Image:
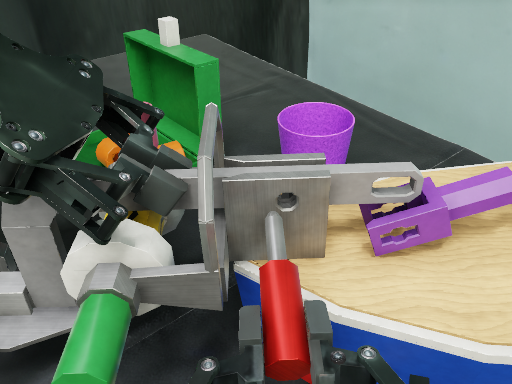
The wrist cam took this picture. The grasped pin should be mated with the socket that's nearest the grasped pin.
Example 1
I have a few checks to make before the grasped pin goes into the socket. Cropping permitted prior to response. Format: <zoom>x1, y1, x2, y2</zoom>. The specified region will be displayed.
<zoom>220, 180, 320, 280</zoom>
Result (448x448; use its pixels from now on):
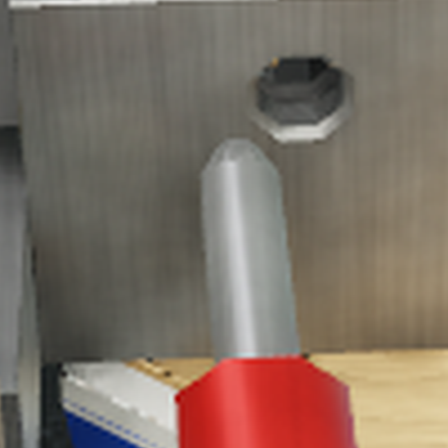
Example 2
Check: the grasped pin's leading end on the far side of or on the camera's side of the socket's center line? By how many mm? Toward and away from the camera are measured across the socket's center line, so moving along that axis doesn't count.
2.6 mm to the far side
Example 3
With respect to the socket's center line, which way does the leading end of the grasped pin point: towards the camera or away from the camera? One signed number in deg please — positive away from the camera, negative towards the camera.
-8
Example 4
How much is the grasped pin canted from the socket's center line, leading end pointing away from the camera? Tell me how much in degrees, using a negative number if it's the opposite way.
-8
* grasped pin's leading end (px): [236, 150]
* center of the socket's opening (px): [301, 97]
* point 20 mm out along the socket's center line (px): [316, 220]
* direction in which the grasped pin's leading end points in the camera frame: [-0.04, -0.69, 0.73]
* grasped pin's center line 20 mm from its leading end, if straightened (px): [245, 279]
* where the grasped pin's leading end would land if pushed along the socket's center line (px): [234, 123]
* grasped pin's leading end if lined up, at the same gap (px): [305, 124]
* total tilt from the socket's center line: 8°
